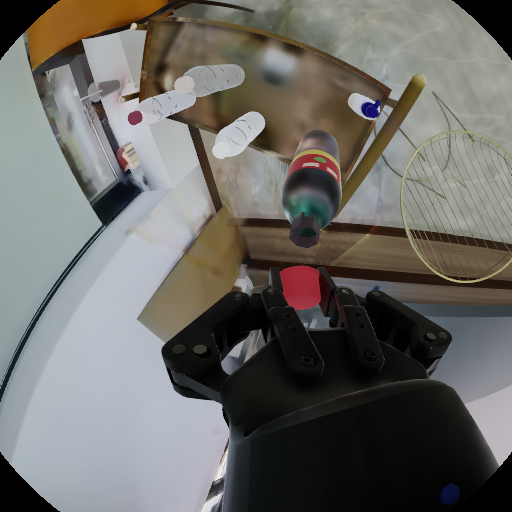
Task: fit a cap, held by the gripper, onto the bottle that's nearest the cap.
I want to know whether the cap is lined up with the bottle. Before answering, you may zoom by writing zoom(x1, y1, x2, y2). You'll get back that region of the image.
zoom(240, 200, 360, 320)
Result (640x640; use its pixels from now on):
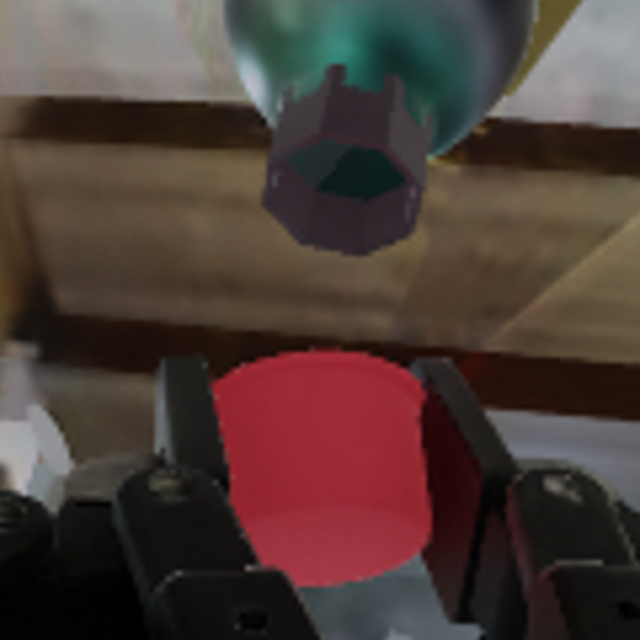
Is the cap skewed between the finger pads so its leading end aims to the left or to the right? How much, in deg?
0°
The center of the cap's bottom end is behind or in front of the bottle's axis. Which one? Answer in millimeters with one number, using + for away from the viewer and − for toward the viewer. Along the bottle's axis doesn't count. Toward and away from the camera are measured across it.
10.0
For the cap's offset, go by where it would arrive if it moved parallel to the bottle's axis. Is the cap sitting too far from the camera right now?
Yes
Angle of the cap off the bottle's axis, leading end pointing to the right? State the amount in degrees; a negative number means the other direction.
-14
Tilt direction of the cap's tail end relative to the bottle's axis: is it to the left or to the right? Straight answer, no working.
Right
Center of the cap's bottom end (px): (310, 411)
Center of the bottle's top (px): (340, 197)
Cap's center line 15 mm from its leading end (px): (317, 508)
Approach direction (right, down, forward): [0.27, -0.72, 0.64]
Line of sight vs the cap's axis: 61°
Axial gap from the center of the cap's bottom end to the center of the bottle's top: 33.7 mm
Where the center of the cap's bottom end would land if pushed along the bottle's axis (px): (341, 244)
